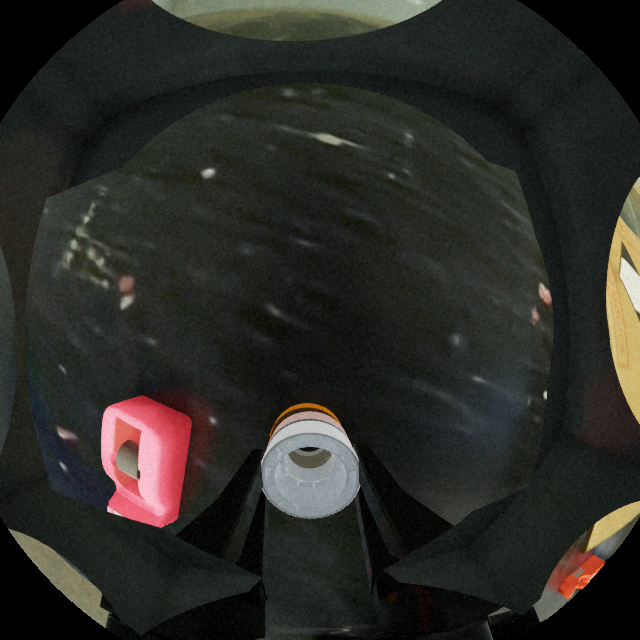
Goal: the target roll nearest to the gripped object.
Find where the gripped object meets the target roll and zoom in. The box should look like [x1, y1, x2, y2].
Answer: [200, 350, 380, 530]
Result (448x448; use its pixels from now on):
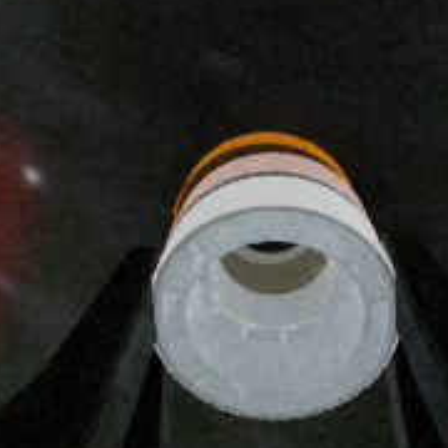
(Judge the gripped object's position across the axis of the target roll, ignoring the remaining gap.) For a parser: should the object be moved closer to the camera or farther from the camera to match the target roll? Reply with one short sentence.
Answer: It should be moved farther from the camera.
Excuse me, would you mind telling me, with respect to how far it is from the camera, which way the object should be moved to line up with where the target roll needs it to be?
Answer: Farther from the camera
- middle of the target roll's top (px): (273, 272)
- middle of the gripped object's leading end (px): (274, 277)
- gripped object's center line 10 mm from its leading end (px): (274, 301)
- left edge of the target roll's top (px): (162, 268)
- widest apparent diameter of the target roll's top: 219 px
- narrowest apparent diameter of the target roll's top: 194 px
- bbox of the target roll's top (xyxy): [163, 169, 383, 364]
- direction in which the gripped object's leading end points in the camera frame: [-0.04, 0.16, 0.99]
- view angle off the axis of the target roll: 22°
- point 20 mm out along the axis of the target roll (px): (273, 314)
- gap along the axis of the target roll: 20.4 mm
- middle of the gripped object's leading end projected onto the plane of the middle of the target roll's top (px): (274, 239)
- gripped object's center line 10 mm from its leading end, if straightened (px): (274, 301)
